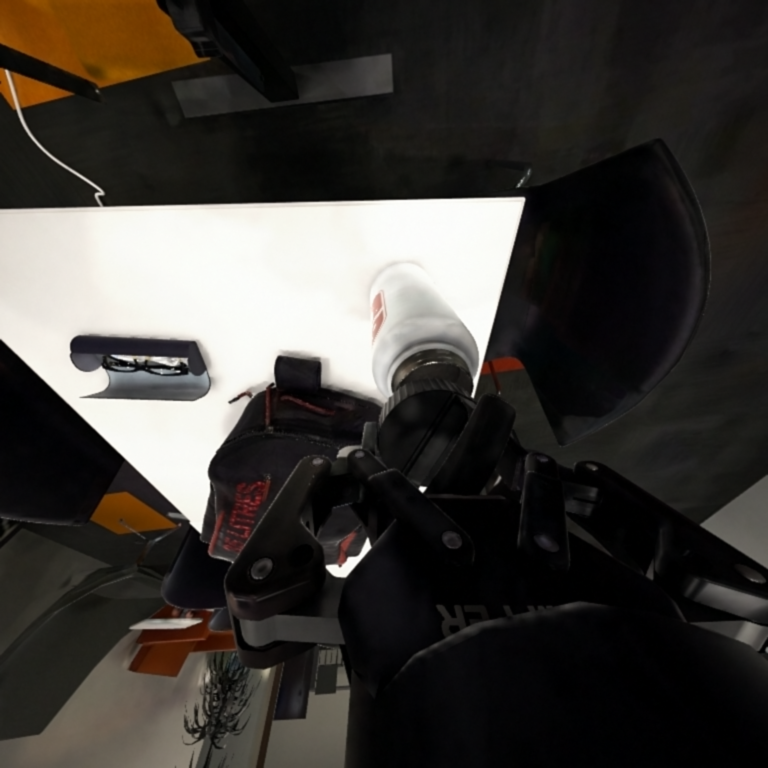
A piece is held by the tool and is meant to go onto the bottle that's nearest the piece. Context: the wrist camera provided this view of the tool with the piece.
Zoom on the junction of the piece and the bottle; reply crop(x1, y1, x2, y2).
crop(300, 310, 600, 610)
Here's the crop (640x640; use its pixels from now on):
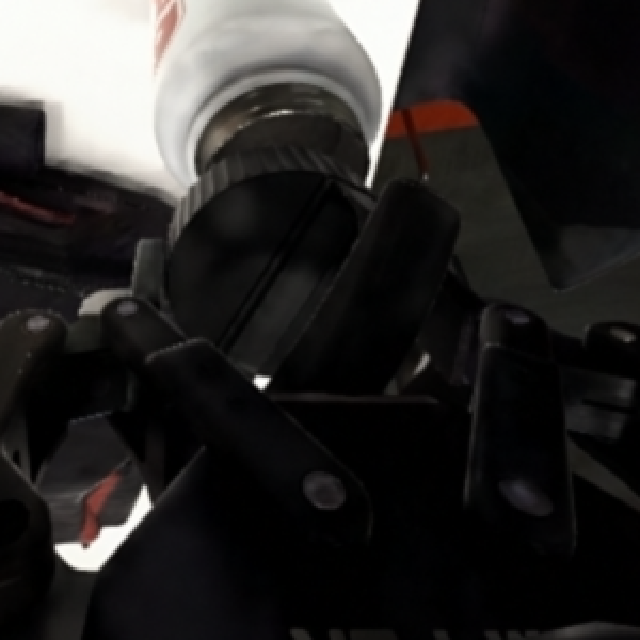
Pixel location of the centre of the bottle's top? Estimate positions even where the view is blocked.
(286, 181)
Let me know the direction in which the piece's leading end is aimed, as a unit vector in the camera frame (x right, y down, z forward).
[0.00, -0.34, 0.94]
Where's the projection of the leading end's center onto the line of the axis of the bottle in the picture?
(298, 220)
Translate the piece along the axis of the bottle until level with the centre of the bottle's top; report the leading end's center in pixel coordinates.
(263, 203)
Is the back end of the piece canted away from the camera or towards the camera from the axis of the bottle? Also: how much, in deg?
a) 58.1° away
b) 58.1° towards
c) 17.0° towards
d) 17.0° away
c
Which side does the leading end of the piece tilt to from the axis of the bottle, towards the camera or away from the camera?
away
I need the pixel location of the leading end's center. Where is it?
(273, 243)
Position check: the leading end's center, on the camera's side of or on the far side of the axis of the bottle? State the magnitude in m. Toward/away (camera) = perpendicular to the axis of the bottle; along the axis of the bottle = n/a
far side, 0.0075 m
